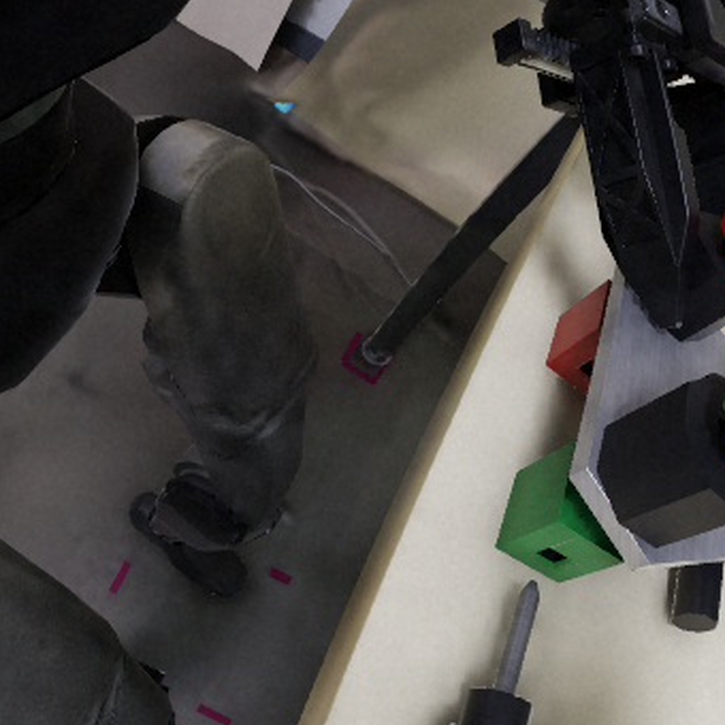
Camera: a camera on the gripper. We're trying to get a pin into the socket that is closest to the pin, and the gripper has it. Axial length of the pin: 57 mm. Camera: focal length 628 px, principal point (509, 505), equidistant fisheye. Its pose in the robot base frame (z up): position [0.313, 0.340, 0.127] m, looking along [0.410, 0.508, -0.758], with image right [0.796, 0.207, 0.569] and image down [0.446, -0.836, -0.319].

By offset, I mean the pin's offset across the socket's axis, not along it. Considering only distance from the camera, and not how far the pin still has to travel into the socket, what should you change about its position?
Move it farther from the camera

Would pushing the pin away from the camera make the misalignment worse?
No

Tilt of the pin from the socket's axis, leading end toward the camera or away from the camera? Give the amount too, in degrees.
Toward, 1°

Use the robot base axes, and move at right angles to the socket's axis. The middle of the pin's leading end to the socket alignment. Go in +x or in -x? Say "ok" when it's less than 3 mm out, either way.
+x

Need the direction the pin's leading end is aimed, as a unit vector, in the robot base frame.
[0.03, 1.00, 0.04]

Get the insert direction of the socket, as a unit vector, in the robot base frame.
[0.04, 1.00, 0.02]

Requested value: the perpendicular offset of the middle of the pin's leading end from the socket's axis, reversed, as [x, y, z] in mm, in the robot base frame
[4.4, -0.1, -1.8]
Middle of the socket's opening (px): (551, 557)
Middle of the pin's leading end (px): (533, 581)
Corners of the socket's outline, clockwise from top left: (534, 554), (550, 548), (569, 559), (553, 565)
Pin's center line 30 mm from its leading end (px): (500, 701)
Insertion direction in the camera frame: [0.25, -0.83, 0.51]
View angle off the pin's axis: 66°
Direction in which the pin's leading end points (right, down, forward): [0.25, -0.83, 0.49]
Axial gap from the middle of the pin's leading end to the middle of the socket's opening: 9.4 mm
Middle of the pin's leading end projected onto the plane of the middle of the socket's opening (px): (542, 547)
